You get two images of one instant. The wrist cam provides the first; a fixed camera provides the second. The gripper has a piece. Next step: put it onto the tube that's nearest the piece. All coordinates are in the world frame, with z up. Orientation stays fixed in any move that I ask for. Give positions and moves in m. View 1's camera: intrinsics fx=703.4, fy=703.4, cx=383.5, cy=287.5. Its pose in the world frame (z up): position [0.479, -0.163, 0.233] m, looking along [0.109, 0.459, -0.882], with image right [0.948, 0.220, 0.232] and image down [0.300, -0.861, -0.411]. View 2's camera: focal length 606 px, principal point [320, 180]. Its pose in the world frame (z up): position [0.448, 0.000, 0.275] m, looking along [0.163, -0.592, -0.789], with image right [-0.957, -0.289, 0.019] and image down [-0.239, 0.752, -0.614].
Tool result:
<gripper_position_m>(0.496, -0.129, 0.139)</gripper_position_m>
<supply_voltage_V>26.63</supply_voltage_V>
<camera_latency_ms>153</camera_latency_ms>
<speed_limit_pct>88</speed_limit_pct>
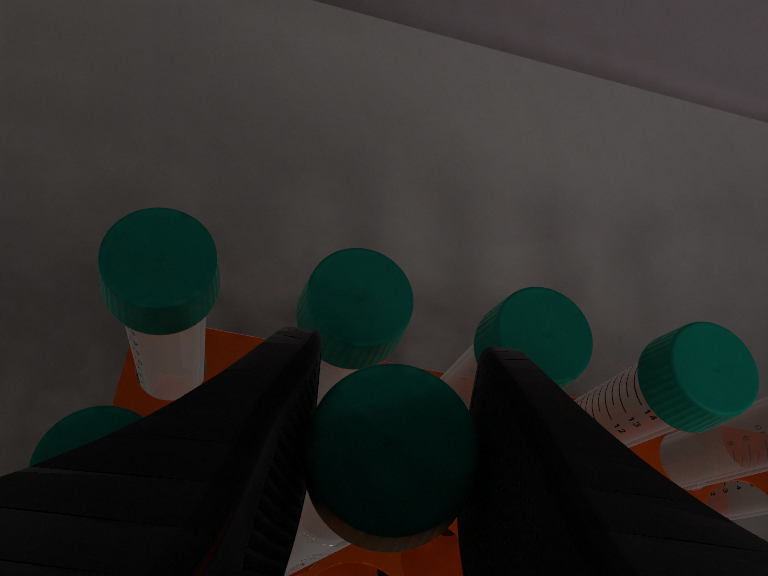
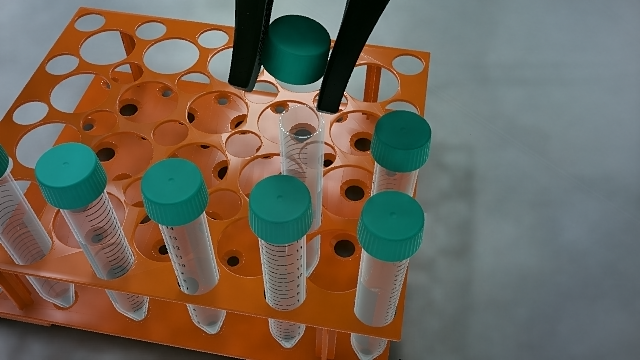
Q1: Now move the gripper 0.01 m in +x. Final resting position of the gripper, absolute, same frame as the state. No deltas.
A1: (0.506, -0.129, 0.139)
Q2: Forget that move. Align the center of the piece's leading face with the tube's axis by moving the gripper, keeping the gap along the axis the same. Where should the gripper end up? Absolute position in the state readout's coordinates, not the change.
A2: (0.493, -0.129, 0.139)
